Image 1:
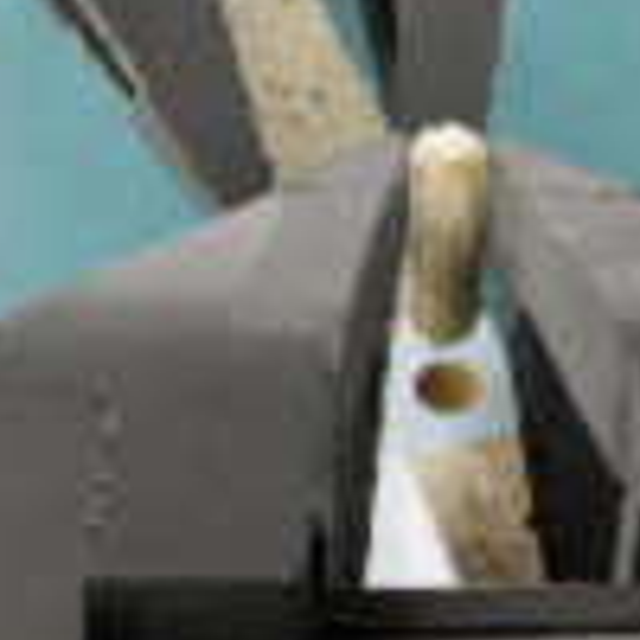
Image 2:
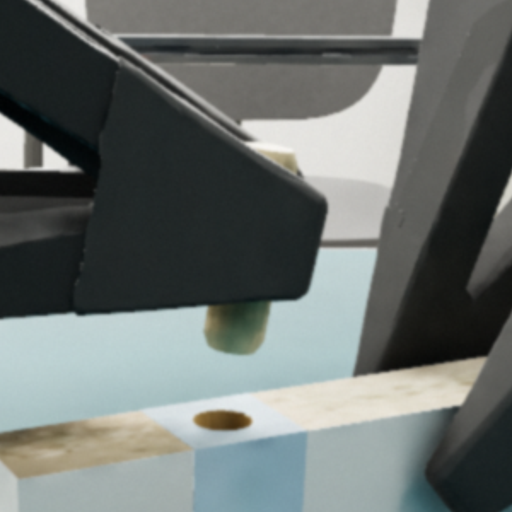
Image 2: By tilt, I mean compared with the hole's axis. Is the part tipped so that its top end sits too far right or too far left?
right
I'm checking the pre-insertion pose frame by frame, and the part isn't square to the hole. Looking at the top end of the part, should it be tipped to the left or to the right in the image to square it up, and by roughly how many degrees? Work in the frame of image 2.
To the left, about 7°
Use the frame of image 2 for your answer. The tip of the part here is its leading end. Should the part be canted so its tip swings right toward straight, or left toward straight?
Right
